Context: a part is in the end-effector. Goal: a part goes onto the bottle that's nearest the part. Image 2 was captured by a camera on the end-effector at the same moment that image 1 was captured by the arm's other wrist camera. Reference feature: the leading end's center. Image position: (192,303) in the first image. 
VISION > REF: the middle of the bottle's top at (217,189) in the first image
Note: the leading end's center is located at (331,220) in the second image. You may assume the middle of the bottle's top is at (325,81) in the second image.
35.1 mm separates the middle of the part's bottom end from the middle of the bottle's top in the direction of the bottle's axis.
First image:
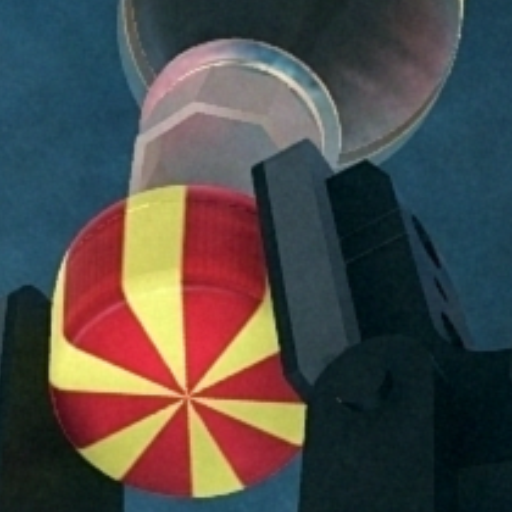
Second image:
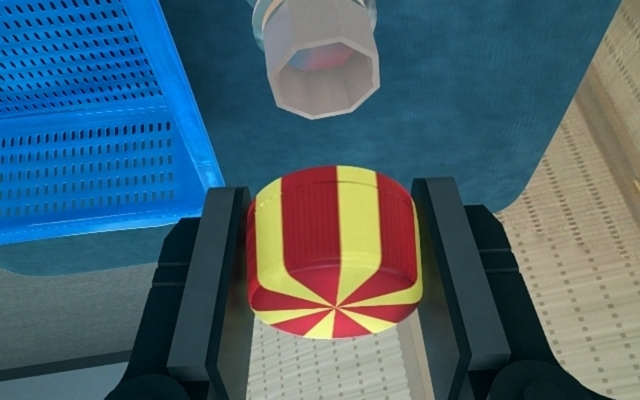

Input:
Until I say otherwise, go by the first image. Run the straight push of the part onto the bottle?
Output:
No. Tilt the part's back end 10 degrees left, pivoting on its leading end. Shift the part 0.002 m left and 0.003 m farther from the camera. Then push it straight on.
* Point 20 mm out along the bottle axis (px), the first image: (190,255)
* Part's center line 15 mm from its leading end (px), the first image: (188,380)
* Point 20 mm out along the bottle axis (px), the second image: (338,154)
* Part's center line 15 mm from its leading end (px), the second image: (335,291)
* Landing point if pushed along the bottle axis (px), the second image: (309,83)
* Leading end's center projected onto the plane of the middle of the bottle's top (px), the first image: (240,180)

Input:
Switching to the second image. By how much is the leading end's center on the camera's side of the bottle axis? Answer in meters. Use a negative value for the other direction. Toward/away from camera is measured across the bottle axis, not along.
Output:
0.000
